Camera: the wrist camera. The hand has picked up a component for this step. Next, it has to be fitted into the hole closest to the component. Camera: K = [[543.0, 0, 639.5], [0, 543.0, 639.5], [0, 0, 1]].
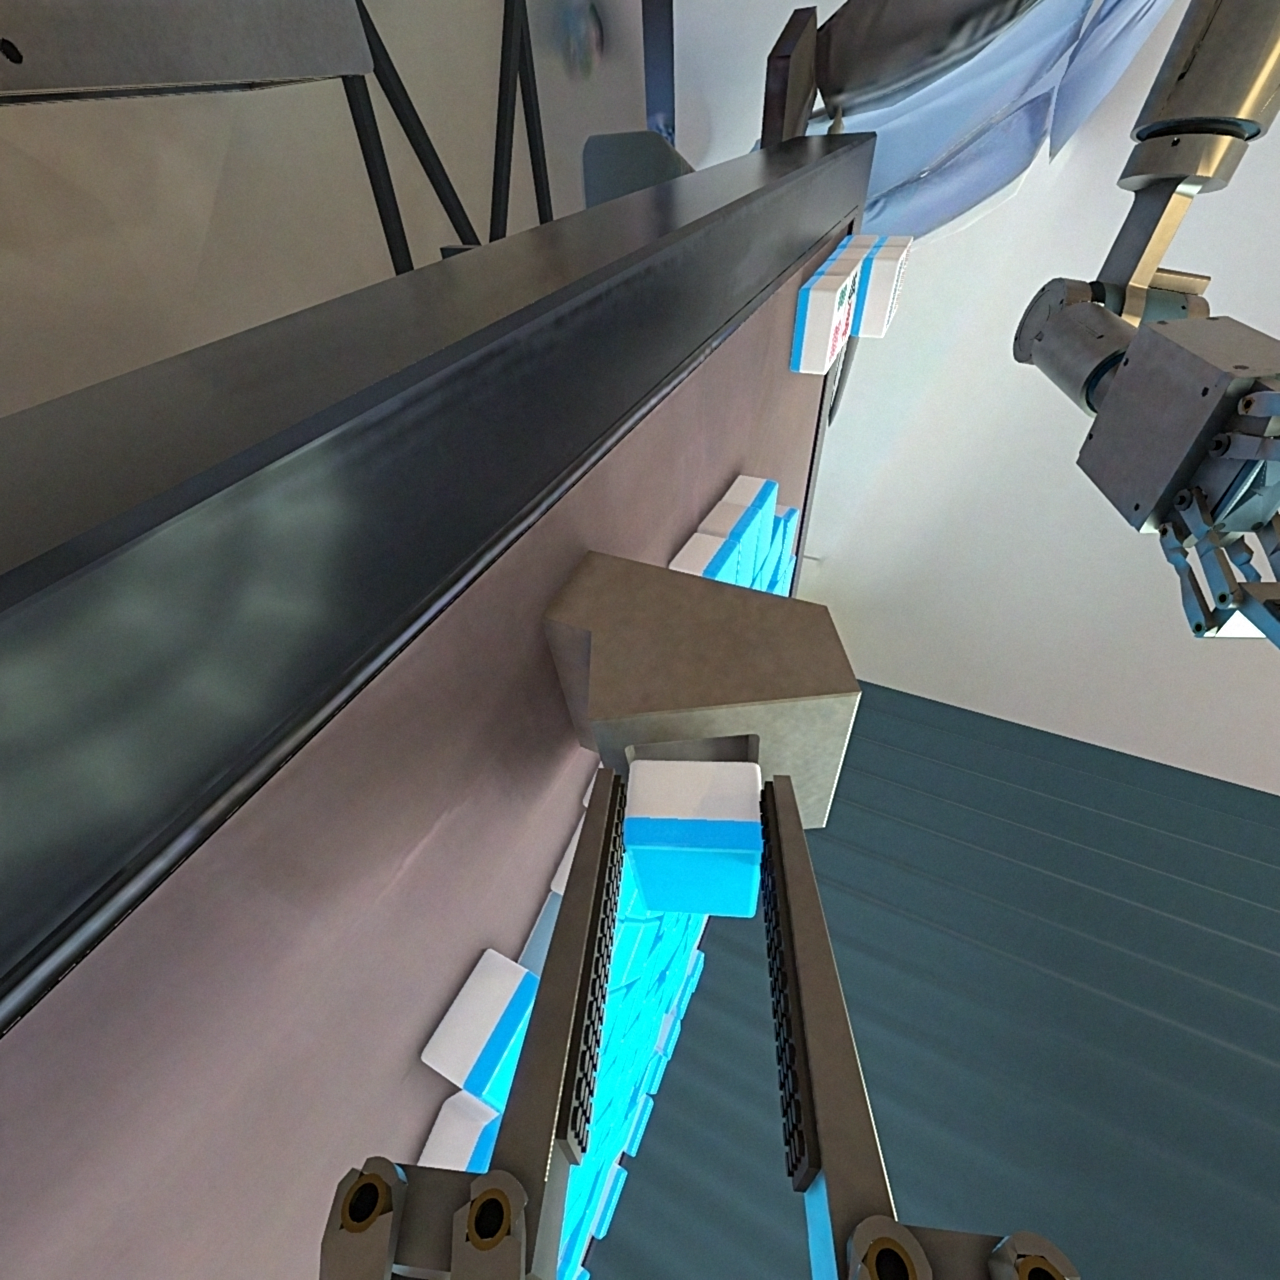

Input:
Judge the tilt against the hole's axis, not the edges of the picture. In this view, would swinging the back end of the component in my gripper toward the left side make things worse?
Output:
Yes
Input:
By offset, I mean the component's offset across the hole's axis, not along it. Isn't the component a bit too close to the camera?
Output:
No
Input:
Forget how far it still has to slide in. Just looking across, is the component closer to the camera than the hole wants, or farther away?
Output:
farther away
